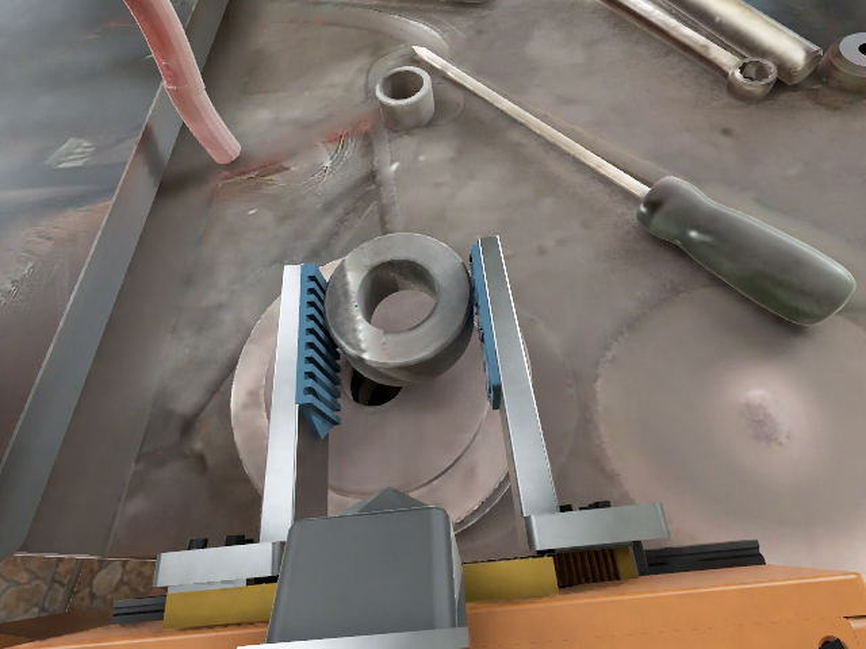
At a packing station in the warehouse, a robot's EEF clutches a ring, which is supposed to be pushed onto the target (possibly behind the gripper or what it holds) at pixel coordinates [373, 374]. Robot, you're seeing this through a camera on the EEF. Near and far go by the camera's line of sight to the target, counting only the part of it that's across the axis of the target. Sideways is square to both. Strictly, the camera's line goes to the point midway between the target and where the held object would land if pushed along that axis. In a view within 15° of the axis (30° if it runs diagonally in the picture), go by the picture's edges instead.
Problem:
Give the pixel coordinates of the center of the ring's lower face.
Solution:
[406, 321]

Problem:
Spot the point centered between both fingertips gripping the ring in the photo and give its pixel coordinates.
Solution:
[397, 274]

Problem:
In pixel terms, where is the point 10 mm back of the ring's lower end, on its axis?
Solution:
[400, 307]

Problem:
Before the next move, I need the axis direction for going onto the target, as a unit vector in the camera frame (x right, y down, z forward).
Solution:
[0.13, 0.42, 0.90]

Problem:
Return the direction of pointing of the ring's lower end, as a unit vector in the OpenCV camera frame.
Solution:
[0.11, 0.43, 0.90]

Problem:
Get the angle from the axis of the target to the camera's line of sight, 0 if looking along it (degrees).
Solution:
24

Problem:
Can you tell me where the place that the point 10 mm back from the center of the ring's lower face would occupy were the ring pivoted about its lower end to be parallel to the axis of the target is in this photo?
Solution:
[400, 307]

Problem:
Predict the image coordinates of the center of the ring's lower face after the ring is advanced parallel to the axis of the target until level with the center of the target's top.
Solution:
[415, 344]

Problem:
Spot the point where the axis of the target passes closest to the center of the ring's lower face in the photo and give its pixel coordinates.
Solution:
[358, 354]

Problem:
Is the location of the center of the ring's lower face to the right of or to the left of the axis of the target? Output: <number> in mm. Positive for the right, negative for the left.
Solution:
18

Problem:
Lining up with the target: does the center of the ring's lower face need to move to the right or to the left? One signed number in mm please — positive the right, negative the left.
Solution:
-18

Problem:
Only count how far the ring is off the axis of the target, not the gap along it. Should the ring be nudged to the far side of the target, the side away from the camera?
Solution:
No

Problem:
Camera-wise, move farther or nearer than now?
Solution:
Nearer

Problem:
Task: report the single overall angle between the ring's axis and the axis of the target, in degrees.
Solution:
1
